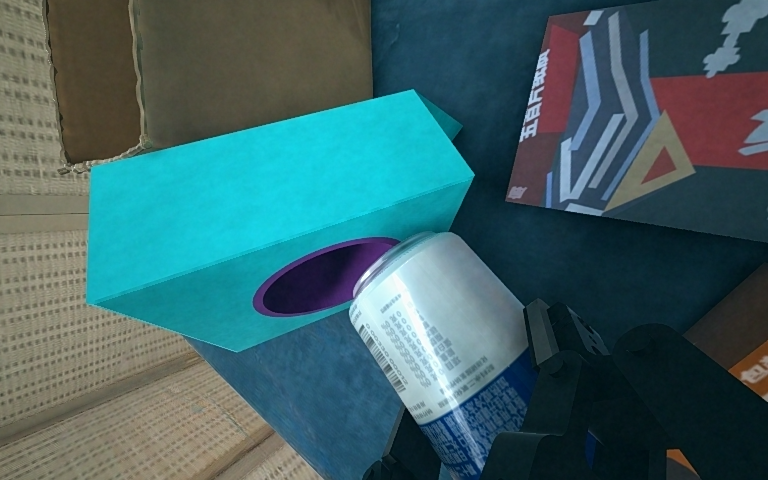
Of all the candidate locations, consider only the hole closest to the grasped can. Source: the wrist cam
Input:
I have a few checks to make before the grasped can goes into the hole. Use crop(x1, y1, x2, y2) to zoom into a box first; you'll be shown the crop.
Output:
crop(190, 40, 630, 480)
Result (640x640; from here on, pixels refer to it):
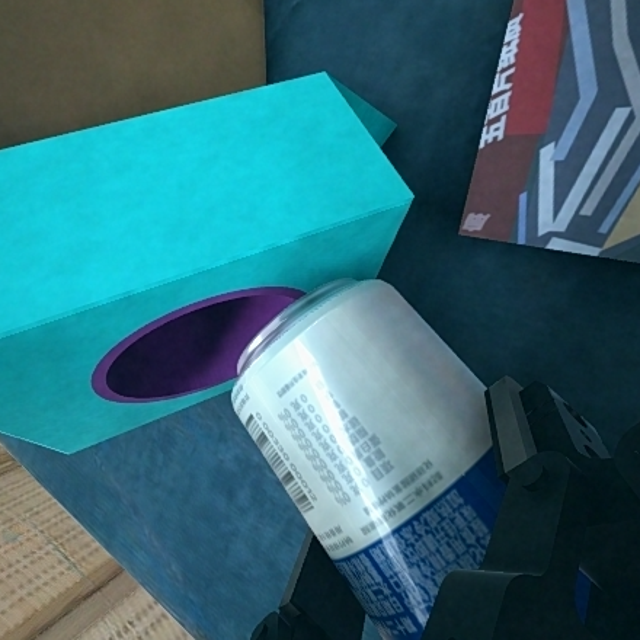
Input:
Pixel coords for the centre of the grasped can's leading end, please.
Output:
(297,327)
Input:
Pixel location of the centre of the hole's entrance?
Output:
(213,352)
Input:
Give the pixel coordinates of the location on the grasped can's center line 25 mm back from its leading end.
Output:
(345,388)
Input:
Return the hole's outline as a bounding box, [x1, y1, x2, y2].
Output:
[105, 294, 304, 398]
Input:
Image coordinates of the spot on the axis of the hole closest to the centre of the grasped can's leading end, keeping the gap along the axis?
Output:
(218,367)
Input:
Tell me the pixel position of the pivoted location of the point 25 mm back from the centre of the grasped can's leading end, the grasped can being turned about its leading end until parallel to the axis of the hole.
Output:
(330,396)
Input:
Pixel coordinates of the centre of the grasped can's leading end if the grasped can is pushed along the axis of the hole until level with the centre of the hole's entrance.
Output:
(290,312)
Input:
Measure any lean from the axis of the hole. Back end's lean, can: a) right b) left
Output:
a
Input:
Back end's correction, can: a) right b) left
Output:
b
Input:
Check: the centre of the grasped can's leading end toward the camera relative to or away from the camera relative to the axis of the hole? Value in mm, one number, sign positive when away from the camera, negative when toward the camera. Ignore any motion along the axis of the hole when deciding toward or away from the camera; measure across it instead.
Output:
-5.1
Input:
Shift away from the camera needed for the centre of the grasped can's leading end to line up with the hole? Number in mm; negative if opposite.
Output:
+5.1
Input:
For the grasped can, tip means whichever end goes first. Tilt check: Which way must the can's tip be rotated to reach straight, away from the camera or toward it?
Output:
The tip must be rotated 2° away from the camera.
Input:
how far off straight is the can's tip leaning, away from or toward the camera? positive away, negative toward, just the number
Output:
-2°
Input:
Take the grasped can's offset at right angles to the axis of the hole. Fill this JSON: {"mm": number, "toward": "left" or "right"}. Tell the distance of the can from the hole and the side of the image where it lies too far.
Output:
{"mm": 29.5, "toward": "right"}
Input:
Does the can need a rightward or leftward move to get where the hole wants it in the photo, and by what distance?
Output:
Leftward, 29.5 mm
